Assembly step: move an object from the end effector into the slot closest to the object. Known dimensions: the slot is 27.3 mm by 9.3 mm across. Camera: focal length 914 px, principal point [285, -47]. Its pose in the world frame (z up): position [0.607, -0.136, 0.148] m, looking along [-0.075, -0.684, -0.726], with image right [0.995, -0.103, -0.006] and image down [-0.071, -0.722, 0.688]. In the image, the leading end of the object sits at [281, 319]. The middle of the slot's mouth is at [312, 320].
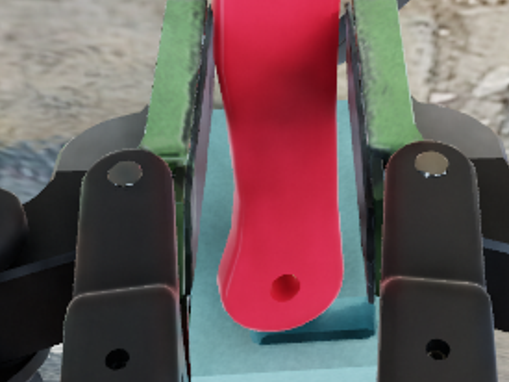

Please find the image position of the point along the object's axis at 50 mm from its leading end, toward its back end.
[276, 137]
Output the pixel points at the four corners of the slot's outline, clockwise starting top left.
[250, 303], [374, 295], [378, 338], [249, 345]
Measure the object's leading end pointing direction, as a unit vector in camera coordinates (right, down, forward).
[0.02, 0.87, 0.49]
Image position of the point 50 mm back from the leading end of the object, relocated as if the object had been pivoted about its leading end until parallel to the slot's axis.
[251, 191]
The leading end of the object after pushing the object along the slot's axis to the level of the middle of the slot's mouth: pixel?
[282, 325]
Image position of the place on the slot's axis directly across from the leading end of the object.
[311, 314]
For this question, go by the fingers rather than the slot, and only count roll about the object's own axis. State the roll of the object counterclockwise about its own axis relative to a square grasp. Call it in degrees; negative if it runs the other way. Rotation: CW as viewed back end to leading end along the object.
12.8
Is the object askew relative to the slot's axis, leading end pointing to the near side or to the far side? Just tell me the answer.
near side
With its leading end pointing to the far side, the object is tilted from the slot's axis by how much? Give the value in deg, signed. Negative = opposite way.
-13.1
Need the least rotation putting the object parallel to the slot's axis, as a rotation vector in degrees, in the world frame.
[14, 0, 5]
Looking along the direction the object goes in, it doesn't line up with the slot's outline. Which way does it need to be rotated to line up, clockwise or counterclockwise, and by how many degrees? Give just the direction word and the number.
clockwise 13.1
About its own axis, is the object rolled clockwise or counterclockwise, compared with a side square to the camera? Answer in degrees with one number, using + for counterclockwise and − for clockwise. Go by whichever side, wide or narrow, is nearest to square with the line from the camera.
11.6
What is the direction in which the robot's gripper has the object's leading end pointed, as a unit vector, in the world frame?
[-0.08, -0.97, 0.25]
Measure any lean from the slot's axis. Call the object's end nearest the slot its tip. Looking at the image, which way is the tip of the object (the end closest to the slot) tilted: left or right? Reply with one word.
left
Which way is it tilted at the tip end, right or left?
left
